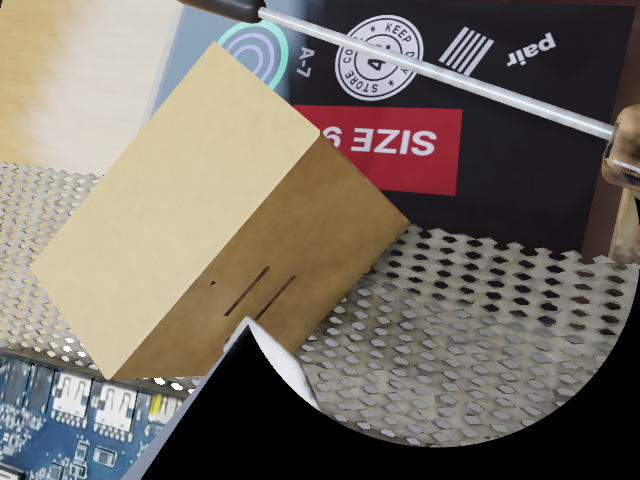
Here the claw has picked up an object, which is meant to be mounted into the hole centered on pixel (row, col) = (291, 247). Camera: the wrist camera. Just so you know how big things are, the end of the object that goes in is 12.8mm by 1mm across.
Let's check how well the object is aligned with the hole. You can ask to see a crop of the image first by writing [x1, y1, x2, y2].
[120, 220, 320, 420]
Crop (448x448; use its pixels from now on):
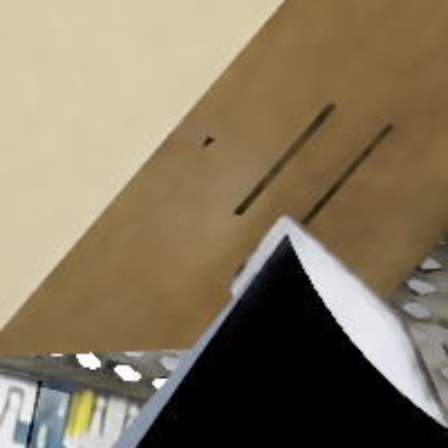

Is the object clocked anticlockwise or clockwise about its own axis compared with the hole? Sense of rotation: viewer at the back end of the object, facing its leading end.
Anticlockwise

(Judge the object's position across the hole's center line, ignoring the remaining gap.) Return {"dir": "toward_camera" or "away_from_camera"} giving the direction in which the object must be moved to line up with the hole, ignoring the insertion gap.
{"dir": "toward_camera"}

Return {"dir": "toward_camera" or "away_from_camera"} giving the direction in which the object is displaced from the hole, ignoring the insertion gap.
{"dir": "away_from_camera"}

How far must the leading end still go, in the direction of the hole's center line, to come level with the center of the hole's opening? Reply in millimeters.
1 mm

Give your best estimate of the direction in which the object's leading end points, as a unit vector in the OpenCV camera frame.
[-0.63, -0.58, 0.52]

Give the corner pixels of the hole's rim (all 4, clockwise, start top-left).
(329, 102), (337, 105), (241, 215), (231, 214)

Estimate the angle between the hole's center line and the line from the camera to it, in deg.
65

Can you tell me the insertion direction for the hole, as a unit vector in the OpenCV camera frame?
[-0.66, -0.64, 0.40]

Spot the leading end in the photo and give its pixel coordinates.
(252, 246)

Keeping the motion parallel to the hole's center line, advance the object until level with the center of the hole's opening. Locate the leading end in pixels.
(244, 236)

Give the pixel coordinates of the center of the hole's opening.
(284, 159)

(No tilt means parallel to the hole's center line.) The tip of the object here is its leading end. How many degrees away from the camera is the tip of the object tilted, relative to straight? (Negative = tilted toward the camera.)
8°

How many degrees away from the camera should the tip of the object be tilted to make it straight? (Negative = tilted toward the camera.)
-8°
